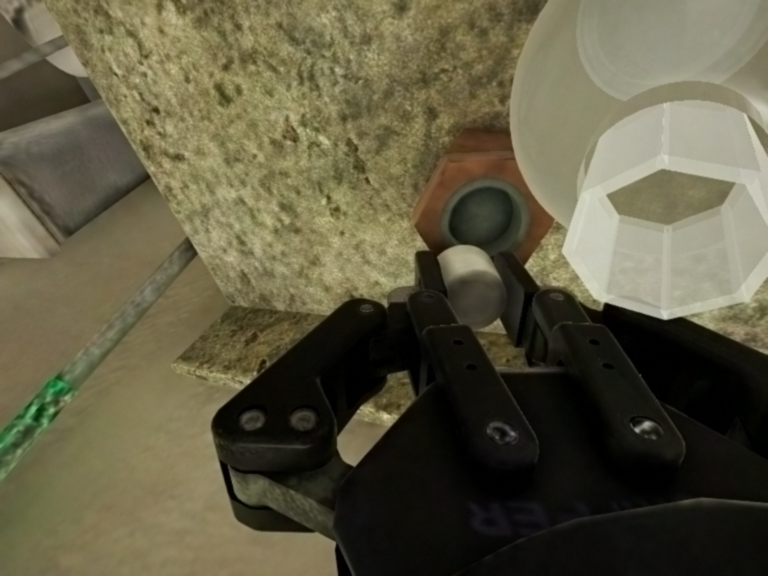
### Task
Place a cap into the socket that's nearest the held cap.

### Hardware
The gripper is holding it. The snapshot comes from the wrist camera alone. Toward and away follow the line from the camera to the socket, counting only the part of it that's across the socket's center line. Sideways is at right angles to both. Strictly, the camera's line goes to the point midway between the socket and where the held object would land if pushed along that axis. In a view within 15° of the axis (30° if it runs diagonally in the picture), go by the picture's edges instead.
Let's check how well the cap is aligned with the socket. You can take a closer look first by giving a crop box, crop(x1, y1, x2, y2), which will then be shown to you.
crop(290, 160, 570, 440)
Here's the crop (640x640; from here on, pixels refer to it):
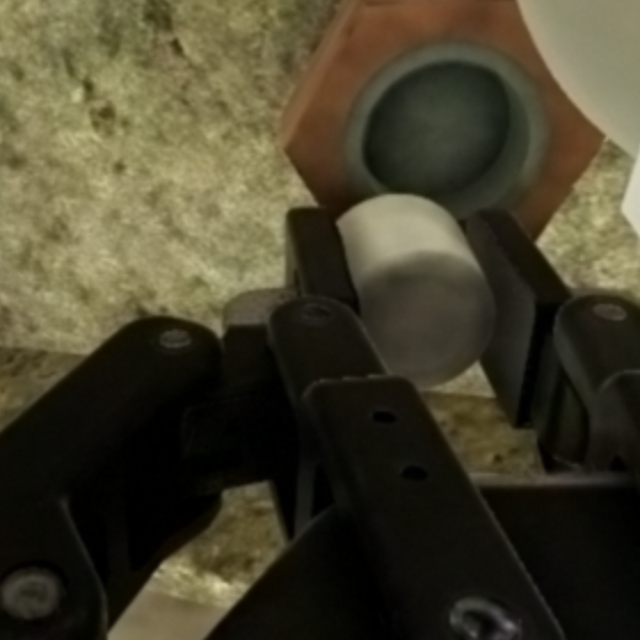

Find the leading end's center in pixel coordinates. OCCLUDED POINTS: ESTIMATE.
(392, 262)

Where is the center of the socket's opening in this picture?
(445, 144)

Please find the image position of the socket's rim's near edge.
(410, 70)

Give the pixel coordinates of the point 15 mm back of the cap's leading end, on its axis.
(406, 301)

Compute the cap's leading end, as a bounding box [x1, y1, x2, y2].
[318, 193, 466, 327]

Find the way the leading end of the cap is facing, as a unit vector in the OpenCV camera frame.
[0.01, -0.46, 0.89]

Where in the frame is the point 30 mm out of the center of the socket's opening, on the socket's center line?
(481, 196)

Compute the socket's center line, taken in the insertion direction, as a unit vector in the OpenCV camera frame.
[0.04, -0.40, 0.91]

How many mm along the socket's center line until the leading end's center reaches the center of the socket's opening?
9.0 mm

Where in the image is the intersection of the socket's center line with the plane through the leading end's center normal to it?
(454, 157)

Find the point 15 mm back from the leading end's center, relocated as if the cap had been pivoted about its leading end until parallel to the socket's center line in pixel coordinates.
(404, 296)

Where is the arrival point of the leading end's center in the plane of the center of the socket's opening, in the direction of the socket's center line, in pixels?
(385, 244)

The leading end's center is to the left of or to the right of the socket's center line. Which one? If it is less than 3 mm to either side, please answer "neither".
Left

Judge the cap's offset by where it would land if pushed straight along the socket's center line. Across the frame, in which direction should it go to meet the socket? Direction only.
right

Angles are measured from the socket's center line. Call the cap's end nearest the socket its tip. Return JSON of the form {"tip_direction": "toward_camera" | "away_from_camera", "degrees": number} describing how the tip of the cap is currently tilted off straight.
{"tip_direction": "toward_camera", "degrees": 4}

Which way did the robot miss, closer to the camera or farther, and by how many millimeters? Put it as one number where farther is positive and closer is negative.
+12.4 mm

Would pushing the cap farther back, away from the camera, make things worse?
Yes

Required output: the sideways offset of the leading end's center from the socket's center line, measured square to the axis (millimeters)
21.4
